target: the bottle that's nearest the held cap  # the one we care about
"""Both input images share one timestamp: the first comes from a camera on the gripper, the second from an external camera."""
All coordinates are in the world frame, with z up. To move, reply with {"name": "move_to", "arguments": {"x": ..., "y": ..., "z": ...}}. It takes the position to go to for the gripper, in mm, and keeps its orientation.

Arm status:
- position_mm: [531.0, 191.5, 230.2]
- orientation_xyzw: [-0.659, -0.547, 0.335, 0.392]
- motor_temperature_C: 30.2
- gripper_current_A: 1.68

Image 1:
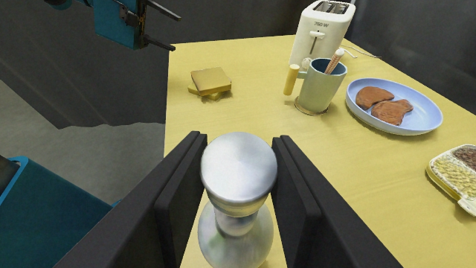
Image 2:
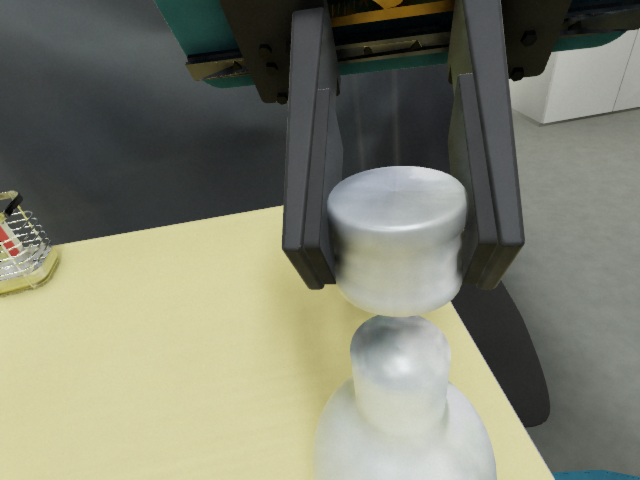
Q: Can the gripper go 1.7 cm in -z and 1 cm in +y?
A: {"name": "move_to", "arguments": {"x": 531.0, "y": 201.5, "z": 213.2}}
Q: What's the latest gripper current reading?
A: 1.68 A
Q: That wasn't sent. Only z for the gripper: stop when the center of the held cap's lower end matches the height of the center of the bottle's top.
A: {"name": "move_to", "arguments": {"x": 531.0, "y": 191.5, "z": 204.2}}
